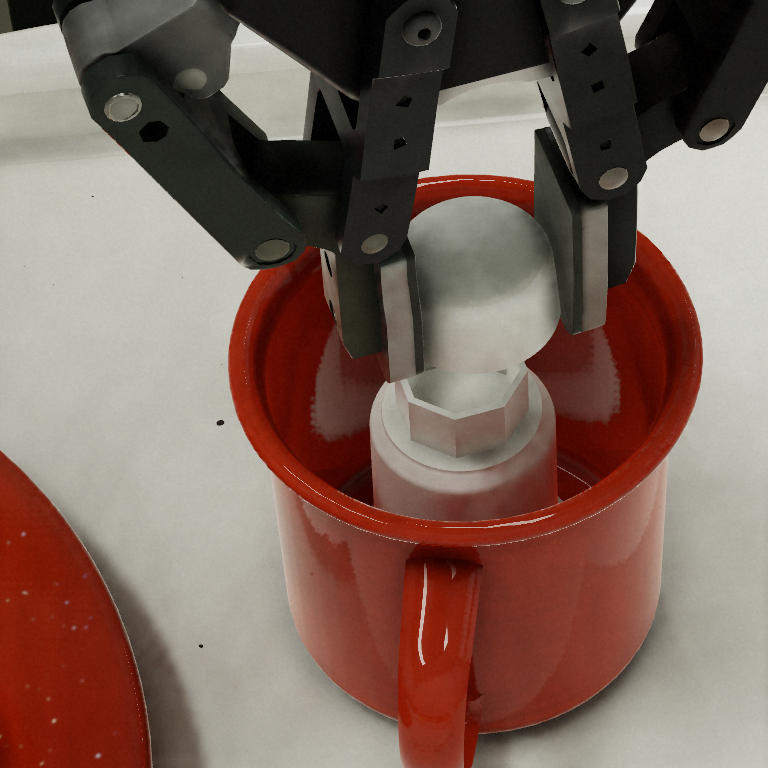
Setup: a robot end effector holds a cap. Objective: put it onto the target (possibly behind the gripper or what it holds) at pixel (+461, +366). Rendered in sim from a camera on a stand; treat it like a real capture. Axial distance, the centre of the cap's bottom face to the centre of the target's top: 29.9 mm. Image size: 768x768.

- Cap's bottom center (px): (475, 306)
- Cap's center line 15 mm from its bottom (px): (472, 254)
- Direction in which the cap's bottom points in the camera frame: [0.06, 0.62, 0.79]
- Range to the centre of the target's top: 59.9 cm
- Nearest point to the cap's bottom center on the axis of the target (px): (457, 266)
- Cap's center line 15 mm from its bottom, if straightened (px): (473, 253)
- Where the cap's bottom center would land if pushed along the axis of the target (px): (478, 406)

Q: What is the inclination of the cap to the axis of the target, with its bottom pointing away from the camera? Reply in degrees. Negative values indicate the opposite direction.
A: +1

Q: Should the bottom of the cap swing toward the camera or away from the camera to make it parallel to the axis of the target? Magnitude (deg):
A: Toward, 1°

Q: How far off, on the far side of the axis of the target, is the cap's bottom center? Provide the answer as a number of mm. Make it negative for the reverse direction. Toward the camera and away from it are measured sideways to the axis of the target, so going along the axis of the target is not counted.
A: -10.1

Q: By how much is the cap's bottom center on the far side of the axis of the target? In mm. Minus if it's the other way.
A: -10.1
